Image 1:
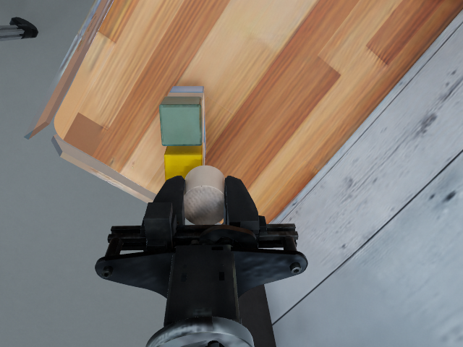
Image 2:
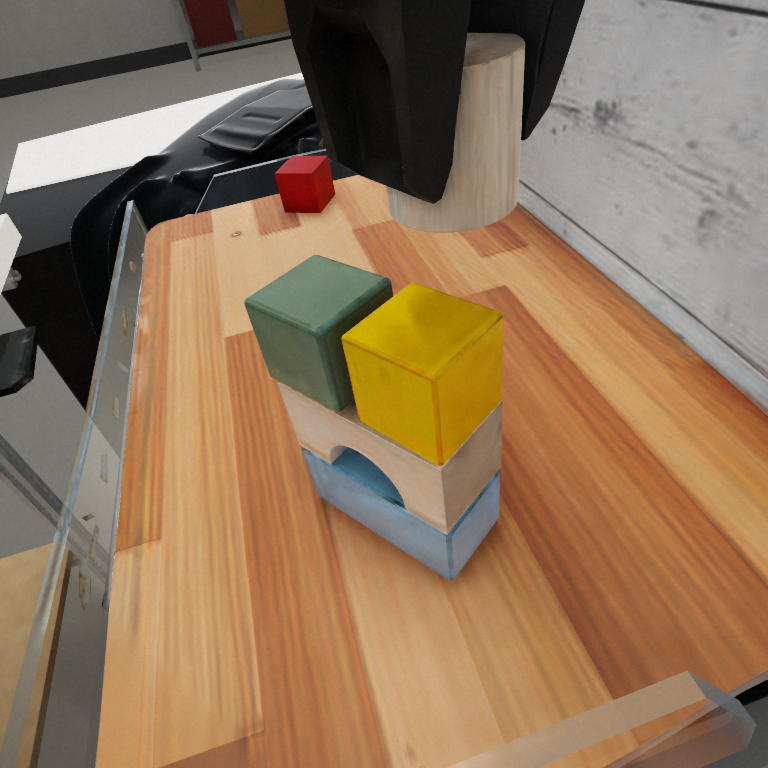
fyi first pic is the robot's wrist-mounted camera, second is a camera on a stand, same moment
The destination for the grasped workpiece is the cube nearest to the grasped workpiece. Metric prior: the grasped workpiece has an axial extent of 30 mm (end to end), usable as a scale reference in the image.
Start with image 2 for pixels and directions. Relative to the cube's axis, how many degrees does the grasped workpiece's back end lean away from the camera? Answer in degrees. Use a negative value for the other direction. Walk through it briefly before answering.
If it were straight, the grasped workpiece would be seen about 65° from end-on
It's seen about 65° from end-on
Its back end leans 65 - 65 = 0°
=> 0
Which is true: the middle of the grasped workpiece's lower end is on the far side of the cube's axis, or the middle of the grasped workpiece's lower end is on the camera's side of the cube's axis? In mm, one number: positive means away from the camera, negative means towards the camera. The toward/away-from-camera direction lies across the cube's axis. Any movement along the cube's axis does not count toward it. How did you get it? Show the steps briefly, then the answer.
Image 2: leading end at (452, 202), cube at (421, 323)
Image 1: leading end at (205, 184), cube at (183, 172)
Let g be the gap along the axis, d the offset away from image 2's camera, and s the offset to the right in image 2
s ≈ 8.9 mm
In image 2 it looks 26.0 mm out along the axis: 0.8 g + 0.6 d - 0.03 s = 26.0
In image 1 it looks 5.2 mm out along the axis: 0.43 g - 0.68 d + 0.59 s = 5.2
Solving: g = 22.2 mm, d = 14.1 mm
=> 14.1
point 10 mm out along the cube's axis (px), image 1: (182, 178)
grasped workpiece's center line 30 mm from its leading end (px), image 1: (204, 206)
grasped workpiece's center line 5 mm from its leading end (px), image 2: (451, 180)
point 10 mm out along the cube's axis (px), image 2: (418, 287)
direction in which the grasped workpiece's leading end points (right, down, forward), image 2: [0.12, 0.73, 0.67]
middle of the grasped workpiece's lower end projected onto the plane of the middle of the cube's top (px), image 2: (456, 287)
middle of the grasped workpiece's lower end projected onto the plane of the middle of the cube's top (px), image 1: (205, 170)
